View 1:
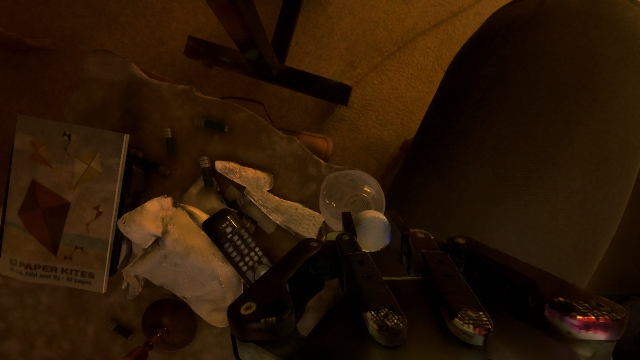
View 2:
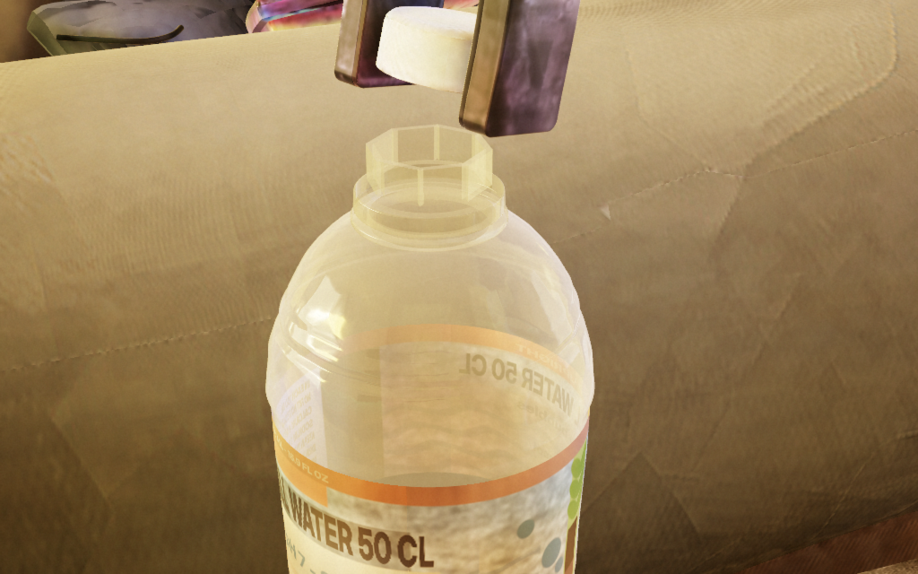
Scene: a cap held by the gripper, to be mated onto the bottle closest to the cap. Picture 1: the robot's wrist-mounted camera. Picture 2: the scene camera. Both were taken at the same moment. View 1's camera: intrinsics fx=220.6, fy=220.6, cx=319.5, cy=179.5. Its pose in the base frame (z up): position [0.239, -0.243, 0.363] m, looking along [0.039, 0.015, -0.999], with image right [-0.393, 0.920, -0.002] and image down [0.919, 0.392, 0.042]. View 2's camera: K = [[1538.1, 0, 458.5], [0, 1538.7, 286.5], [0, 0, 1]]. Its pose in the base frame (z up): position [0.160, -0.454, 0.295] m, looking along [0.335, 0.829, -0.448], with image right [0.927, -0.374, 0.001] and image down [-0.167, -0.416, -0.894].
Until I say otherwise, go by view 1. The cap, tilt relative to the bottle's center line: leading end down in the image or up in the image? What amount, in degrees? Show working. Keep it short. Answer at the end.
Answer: Leading end at x=369, y=228
10 mm back along its center line: x=371, y=234
If it were straight, that would be at x=372, y=231
The difference has a component of 3.1 px down in the image
At about 1.4 px/mm, that's 3.1 / 1.4 = 2.2 mm
Its tail end leans asin(2.2 / 10) = 13° that way, so its leading end points up in the image
Answer: Up, 13°
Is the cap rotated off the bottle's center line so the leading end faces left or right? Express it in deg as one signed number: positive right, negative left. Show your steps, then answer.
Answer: Leading end at x=369, y=228
10 mm back along its center line: x=371, y=234
If it were straight, that would be at x=372, y=231
The difference has a component of 0.3 px left
At about 1.42 px/mm, that's 0.3 / 1.42 = 0.2 mm
Its tail end leans asin(0.2 / 10) = 1° that way, so its leading end points right
Answer: 1
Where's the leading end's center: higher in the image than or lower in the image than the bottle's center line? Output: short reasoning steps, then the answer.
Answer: Leading end at x=369, y=228, bottle at x=360, y=211
Gap along the axis ≈ 9.6 mm
Pushed straight on, it lands at x=366, y=224
Its miss has a component of 13.7 px down in the image
Scale that way ≈ 1.25 px/mm
Offset = 13.7 / 1.25 = 11.0 mm
Answer: Lower
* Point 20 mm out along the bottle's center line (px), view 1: x=365, y=216
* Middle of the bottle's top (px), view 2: x=428, y=146
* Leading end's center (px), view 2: x=451, y=77
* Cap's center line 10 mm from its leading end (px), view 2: x=459, y=26
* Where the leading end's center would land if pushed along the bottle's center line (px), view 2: x=451, y=124
